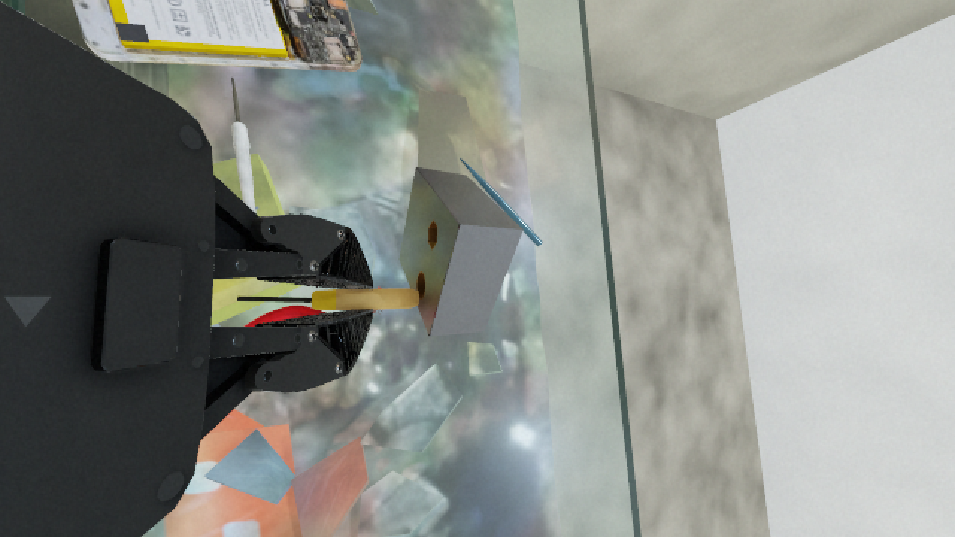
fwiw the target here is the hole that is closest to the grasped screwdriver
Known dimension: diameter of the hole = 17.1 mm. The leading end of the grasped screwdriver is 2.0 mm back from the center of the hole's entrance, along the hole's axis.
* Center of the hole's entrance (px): [420, 285]
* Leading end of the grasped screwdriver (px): [417, 298]
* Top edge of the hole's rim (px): [420, 272]
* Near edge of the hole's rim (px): [425, 285]
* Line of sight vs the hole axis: 72°
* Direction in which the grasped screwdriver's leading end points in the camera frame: [0.89, 0.02, 0.46]
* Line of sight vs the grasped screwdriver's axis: 73°
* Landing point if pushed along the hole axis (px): [420, 298]
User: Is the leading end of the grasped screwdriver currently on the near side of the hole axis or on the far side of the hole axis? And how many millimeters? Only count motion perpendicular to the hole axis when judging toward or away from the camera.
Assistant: Can't tell exactly from this view: probably between 1.0 mm to the near side and 12.0 mm to the far side. A closer look or another angle would help.
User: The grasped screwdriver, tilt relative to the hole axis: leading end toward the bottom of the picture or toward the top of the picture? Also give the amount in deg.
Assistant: Down, 1°
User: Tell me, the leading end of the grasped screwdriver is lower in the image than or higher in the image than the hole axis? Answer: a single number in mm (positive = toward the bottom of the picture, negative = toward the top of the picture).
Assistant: 8.3
